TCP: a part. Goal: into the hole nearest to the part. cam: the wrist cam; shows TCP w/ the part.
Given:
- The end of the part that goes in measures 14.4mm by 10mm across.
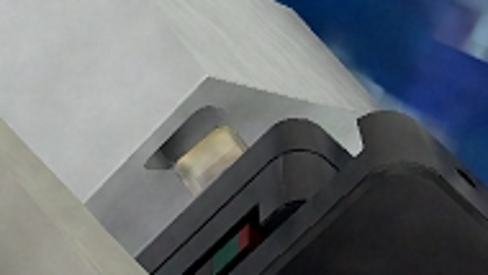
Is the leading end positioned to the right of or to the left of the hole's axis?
Right
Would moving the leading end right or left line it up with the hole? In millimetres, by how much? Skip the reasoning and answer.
Left, 1.6 mm
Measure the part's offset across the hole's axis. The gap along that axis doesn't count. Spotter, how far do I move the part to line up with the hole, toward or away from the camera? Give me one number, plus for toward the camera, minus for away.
+2.8 mm
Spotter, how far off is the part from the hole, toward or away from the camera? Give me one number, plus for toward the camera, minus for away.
-2.8 mm
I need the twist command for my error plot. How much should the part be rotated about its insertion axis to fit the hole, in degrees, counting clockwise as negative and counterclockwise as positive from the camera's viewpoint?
10°
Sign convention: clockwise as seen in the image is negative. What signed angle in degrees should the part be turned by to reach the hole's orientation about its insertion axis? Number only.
10
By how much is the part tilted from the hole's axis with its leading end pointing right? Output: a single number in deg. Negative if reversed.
+1
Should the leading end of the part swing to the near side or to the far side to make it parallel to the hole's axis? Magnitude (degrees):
Far side, 1 degree
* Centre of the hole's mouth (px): x=186, y=138
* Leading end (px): x=201, y=146
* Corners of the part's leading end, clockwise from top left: x=168, y=164, x=220, y=119, x=234, y=128, x=183, y=171
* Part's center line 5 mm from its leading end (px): x=215, y=164
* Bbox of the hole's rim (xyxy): [138, 104, 232, 170]
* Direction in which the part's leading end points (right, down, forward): [-0.57, -0.69, 0.45]
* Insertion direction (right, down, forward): [-0.58, -0.67, 0.46]
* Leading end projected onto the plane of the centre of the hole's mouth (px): x=195, y=137
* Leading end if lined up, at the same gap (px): x=192, y=147
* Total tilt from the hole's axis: 1 degree
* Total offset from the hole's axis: 3.2 mm
